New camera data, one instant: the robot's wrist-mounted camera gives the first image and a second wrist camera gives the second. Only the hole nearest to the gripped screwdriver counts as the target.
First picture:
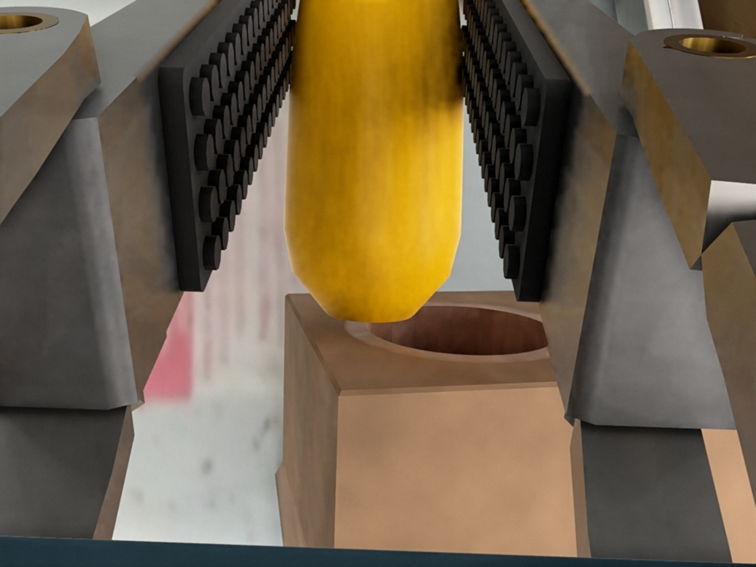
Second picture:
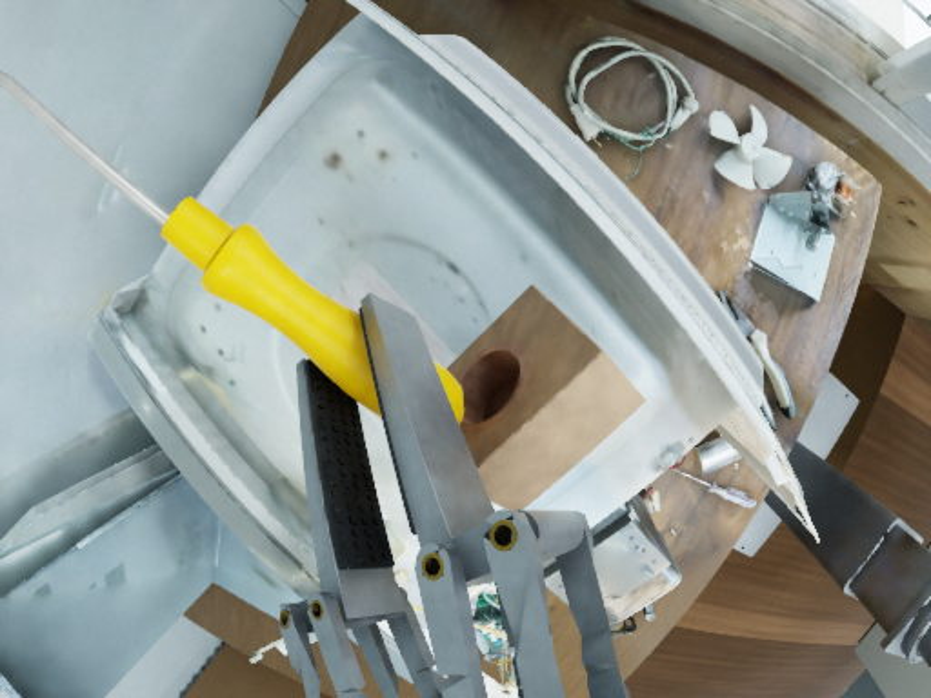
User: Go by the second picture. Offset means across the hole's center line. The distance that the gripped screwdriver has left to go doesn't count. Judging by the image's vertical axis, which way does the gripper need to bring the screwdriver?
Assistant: Up
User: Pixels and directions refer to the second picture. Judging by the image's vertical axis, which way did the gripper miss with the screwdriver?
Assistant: Down
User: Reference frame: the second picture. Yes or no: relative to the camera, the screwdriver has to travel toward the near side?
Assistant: Yes
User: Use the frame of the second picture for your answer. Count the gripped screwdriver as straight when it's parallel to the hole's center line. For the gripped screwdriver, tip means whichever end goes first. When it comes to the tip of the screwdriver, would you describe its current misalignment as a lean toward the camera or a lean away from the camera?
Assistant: Toward
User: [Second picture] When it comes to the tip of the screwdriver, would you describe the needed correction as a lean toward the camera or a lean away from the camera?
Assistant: Away
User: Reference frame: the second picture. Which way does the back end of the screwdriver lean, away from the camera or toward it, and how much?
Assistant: Away from the camera, 2 degrees.
